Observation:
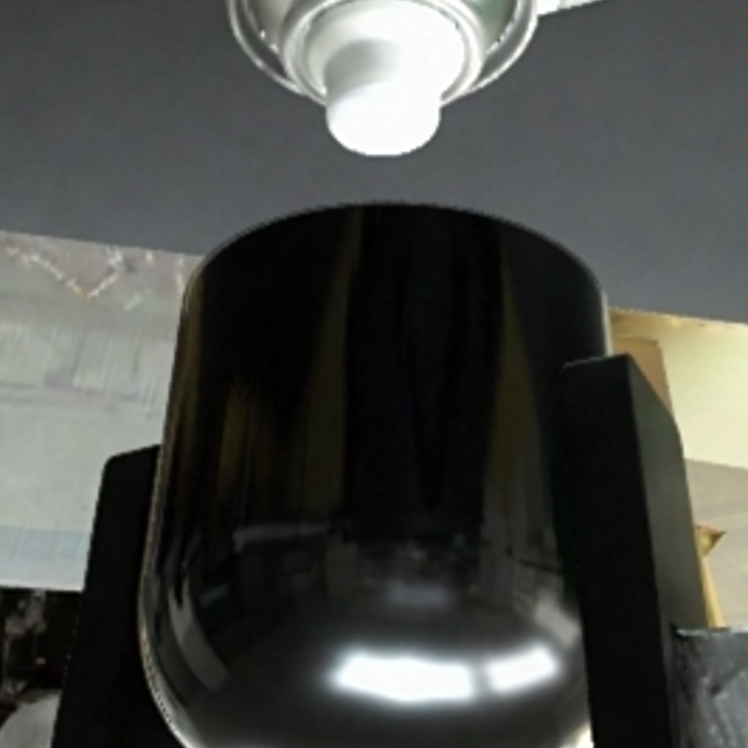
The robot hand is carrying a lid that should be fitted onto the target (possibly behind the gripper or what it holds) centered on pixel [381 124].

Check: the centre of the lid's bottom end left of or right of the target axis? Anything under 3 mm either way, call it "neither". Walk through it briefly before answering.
Leading end at (394, 324), target at (381, 124)
Gap along the axis ≈ 35.7 mm
Pushed straight on, it lands at (394, 105)
Its miss has a component of 12.6 px right
Scale that way ≈ 6.83 px/mm
Offset = 12.6 / 6.83 = 1.8 mm
So: neither
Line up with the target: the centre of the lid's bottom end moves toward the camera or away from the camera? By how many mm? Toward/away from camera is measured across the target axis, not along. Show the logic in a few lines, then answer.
Leading end at (394, 324), target at (381, 124)
Gap along the axis ≈ 35.7 mm
Pushed straight on, it lands at (394, 105)
Its miss has a component of 19.5 px toward the camera
Scale that way ≈ 4.33 px/mm
Offset = 19.5 / 4.33 = 4.5 mm
So: 4.5 mm away
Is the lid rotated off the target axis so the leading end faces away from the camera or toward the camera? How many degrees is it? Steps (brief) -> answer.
Leading end at (394, 324)
30 mm back along its center line: (389, 567)
If it were straight, that would be at (394, 570)
The difference has a component of 2.0 px toward the camera
At about 2.88 px/mm, that's 2.0 / 2.88 = 0.7 mm
Its back end leans asin(0.7 / 30) = 1° that way, so its leading end points away from the camera
So: 1° away
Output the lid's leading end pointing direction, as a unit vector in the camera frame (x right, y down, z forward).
[0.03, -0.77, 0.63]
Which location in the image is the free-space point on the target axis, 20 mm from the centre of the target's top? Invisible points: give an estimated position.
(380, 238)
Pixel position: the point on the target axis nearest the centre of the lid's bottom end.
(379, 341)
